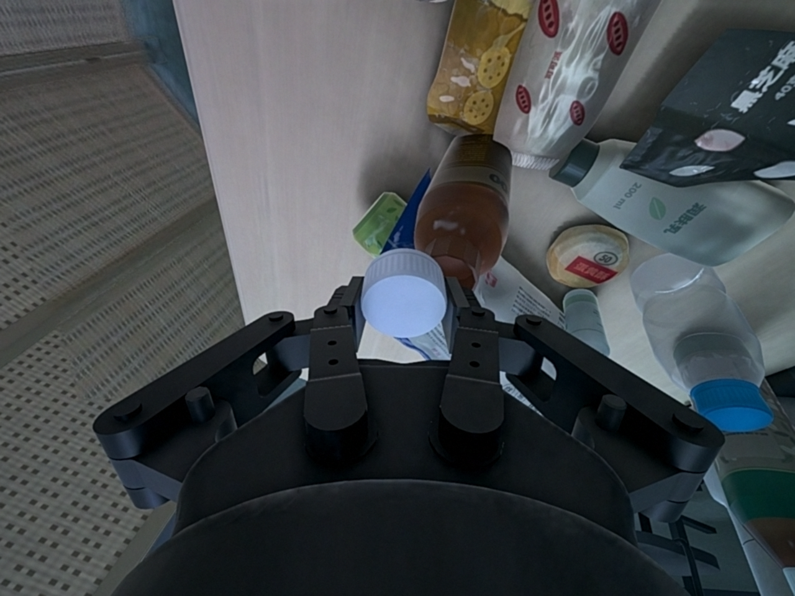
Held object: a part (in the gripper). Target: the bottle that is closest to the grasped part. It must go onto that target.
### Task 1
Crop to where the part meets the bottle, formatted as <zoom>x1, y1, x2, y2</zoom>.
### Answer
<zoom>290, 170, 510, 390</zoom>
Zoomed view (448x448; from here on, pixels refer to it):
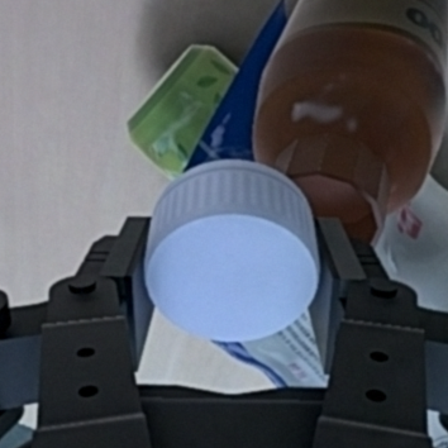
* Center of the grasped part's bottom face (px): (231, 226)
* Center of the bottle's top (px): (319, 222)
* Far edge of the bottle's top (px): (302, 263)
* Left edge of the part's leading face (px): (153, 211)
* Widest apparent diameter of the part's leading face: 160 px
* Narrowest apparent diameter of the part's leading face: 128 px
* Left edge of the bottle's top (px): (259, 202)
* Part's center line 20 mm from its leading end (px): (231, 281)
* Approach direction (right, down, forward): [0.29, -0.68, 0.67]
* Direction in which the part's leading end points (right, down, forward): [0.02, -0.64, 0.77]
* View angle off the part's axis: 36.6 degrees
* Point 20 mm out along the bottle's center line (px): (304, 275)
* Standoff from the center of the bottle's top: 17 mm
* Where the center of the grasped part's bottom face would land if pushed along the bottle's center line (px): (249, 184)
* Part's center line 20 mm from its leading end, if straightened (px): (207, 284)

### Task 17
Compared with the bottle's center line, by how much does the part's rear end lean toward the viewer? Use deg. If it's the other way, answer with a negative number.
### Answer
8.6

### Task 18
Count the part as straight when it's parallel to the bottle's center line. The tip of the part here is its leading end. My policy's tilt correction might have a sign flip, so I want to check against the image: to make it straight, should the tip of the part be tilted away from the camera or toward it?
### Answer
The tip should be tilted toward the camera.

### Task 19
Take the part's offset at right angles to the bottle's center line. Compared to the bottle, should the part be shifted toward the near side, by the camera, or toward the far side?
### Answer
Toward the far side, 5 mm.

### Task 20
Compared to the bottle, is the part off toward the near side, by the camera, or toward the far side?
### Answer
Toward the near side, 5 mm.

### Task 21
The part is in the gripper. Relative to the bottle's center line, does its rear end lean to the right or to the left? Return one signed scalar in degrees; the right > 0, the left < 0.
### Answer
14.1

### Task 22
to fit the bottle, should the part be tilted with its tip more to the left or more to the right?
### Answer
right

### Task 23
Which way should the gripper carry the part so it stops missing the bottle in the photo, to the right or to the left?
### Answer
It should carry it to the right.

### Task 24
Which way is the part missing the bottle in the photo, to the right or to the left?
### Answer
It's missing it to the left.
